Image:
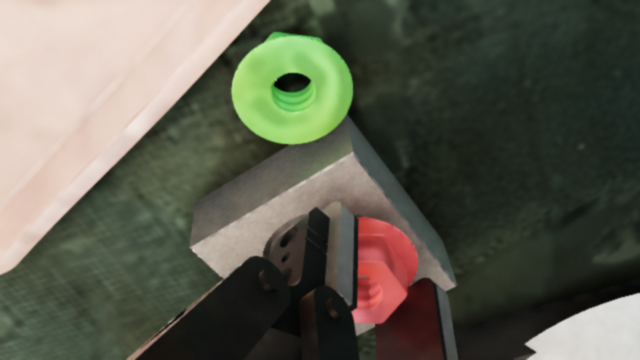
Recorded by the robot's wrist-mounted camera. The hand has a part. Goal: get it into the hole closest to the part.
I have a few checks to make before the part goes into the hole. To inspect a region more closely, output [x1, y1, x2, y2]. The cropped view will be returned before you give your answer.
[150, 0, 510, 360]
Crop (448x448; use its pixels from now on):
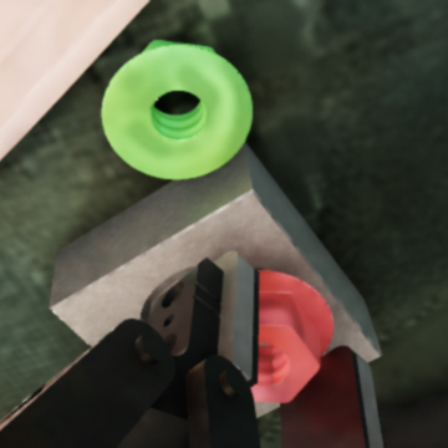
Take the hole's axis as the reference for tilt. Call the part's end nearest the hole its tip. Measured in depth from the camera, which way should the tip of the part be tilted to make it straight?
Toward the camera
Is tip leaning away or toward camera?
away
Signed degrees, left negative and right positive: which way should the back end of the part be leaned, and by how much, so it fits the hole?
+8.6°
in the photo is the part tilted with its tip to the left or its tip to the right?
right
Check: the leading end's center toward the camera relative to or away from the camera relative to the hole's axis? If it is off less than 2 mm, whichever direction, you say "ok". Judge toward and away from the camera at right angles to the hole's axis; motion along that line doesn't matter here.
toward
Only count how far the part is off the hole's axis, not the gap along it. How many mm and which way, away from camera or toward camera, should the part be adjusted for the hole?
6.5 mm away from the camera.
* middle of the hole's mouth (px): [218, 323]
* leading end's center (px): [261, 324]
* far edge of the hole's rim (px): [228, 378]
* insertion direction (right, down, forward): [-0.07, -0.58, 0.81]
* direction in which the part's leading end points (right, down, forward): [0.08, -0.57, 0.81]
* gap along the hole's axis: 9.5 mm
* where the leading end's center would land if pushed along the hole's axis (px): [256, 298]
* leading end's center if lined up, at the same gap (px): [222, 350]
